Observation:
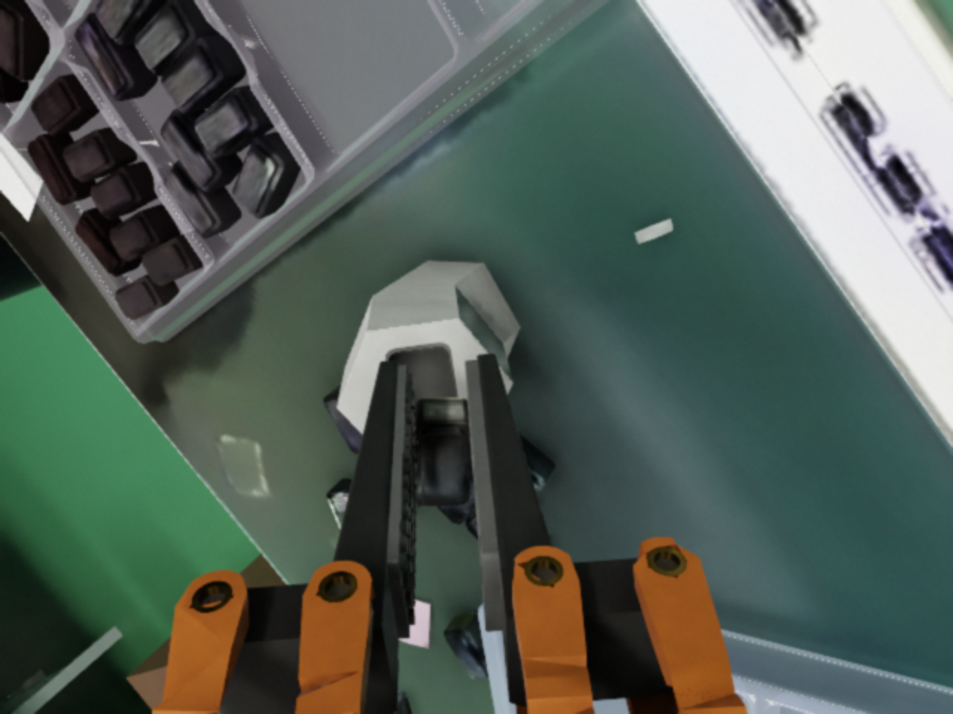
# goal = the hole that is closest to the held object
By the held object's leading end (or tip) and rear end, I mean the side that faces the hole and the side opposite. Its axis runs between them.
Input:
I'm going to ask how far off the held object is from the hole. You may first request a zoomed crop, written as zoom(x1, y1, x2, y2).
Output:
zoom(330, 330, 570, 570)
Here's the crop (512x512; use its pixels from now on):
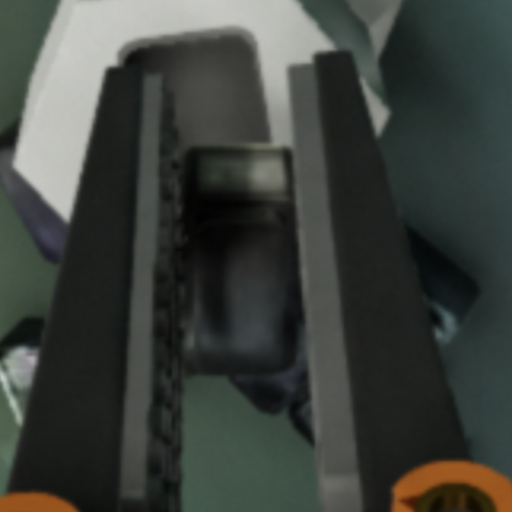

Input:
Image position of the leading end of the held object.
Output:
(237, 231)

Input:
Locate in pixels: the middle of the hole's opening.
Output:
(202, 141)

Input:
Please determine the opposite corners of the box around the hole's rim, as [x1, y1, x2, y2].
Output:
[119, 32, 279, 244]

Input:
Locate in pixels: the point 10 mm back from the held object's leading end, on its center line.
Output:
(239, 284)

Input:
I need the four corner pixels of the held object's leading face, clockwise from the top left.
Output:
(178, 142), (299, 142), (292, 314), (179, 315)

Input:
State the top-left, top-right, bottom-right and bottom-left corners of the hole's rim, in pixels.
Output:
(119, 50), (250, 32), (279, 227), (156, 244)

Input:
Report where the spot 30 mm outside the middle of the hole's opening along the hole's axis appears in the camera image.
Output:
(204, 263)

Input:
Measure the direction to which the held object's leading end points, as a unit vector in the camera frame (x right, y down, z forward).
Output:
[-0.06, -0.52, 0.85]

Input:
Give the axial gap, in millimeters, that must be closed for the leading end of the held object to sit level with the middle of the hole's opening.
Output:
17 mm

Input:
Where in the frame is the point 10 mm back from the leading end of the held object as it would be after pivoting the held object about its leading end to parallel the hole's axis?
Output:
(240, 275)

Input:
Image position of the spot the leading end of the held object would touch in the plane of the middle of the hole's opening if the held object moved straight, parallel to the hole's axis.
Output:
(233, 167)

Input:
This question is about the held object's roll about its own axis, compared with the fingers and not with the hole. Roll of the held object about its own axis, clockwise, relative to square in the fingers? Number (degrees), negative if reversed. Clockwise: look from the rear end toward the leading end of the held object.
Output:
5

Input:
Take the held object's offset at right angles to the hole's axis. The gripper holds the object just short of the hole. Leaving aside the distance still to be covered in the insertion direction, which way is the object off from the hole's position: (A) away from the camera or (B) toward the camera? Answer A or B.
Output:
A

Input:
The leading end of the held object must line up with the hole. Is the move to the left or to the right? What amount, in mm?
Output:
4 mm left

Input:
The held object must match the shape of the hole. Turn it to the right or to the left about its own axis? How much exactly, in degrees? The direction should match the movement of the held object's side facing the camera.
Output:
9° left

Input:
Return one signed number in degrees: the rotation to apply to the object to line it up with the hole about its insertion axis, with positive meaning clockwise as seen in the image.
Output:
-9

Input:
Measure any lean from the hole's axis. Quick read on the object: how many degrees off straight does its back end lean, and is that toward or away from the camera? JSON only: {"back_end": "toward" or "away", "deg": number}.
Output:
{"back_end": "away", "deg": 7}
